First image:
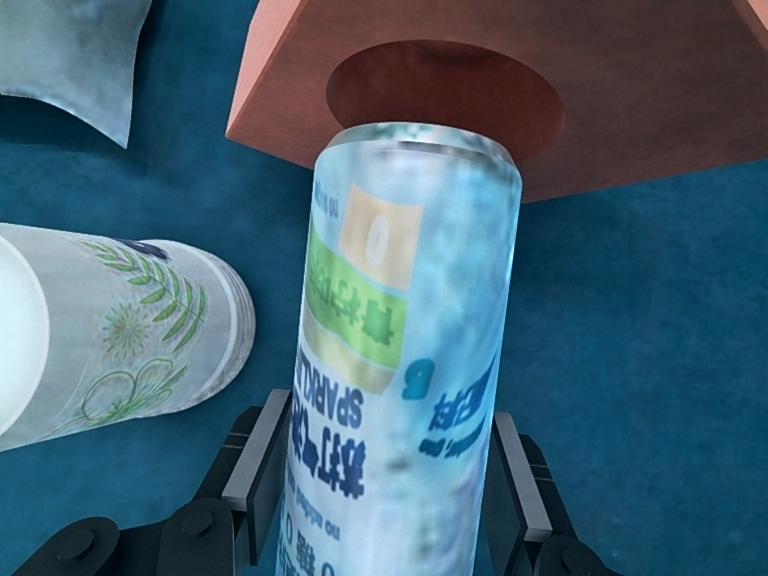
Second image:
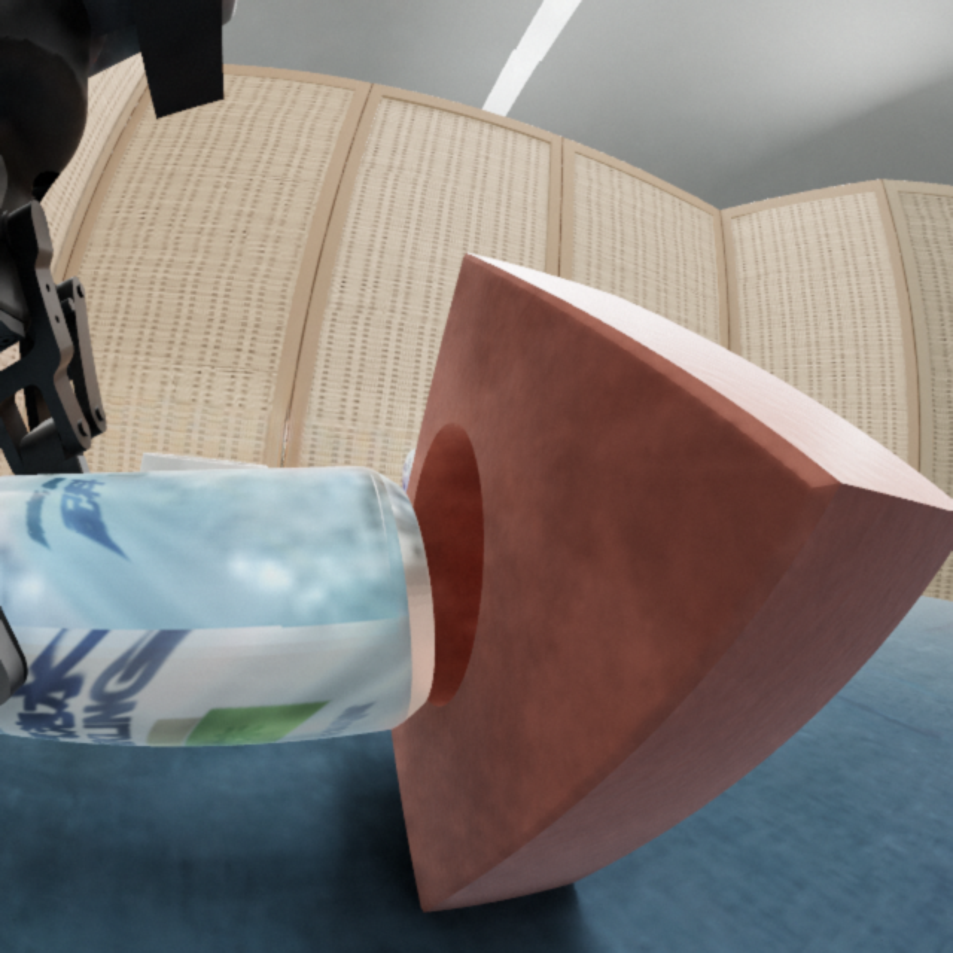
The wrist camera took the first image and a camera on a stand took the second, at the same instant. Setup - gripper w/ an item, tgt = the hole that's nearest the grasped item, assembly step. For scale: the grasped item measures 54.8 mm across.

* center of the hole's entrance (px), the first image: [439, 122]
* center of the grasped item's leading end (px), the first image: [419, 154]
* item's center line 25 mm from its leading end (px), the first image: [409, 246]
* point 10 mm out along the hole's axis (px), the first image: [432, 160]
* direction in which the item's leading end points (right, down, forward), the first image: [0.11, -0.99, -0.06]
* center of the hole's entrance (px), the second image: [434, 563]
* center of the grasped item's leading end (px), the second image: [400, 595]
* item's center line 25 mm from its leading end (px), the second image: [282, 604]
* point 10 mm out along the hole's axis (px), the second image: [385, 560]
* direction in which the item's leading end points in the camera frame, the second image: [0.92, -0.02, 0.39]
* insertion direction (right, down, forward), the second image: [0.94, 0.11, 0.32]
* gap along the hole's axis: 5.7 mm
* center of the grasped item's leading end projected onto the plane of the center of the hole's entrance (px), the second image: [426, 596]
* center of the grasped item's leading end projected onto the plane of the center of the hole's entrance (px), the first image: [423, 134]
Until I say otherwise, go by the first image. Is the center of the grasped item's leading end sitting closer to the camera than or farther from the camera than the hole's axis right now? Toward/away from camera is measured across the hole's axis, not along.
farther
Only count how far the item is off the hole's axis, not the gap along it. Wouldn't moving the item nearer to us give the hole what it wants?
Yes
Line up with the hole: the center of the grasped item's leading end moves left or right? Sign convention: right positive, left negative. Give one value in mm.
3.7
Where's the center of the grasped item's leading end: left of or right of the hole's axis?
left
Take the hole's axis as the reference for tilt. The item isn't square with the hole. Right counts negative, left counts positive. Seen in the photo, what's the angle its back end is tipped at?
-4°
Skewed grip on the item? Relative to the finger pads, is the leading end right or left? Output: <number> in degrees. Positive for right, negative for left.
0
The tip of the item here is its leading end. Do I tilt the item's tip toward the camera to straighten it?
No.
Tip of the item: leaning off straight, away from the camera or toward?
Toward
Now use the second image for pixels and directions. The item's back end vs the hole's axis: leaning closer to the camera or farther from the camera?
closer
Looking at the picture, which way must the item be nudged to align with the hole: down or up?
Up
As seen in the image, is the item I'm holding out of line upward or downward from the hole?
downward
